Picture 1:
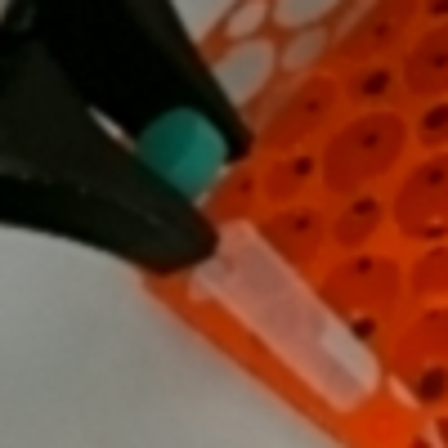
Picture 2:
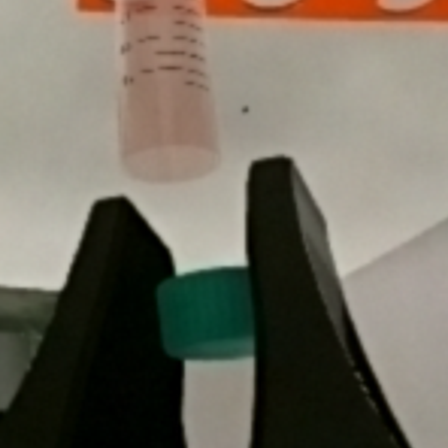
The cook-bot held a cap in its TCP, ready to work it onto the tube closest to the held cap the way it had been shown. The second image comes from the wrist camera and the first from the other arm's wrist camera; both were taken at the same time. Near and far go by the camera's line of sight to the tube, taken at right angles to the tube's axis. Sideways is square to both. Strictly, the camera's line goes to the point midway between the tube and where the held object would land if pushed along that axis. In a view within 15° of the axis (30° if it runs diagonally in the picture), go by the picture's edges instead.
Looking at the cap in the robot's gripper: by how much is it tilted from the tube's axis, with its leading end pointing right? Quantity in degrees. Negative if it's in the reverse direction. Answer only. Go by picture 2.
0
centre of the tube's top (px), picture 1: (223, 251)
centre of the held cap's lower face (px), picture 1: (188, 173)
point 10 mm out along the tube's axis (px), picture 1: (200, 228)
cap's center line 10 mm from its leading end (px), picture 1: (163, 146)
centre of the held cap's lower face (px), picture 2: (223, 285)
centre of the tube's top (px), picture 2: (170, 166)
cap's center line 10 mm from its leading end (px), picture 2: (230, 345)
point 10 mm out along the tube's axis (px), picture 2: (174, 222)
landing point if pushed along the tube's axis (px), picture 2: (211, 161)
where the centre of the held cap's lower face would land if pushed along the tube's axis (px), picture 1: (237, 225)

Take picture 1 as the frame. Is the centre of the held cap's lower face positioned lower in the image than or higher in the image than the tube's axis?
higher

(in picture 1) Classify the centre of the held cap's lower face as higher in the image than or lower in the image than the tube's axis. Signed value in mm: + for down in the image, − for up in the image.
-6
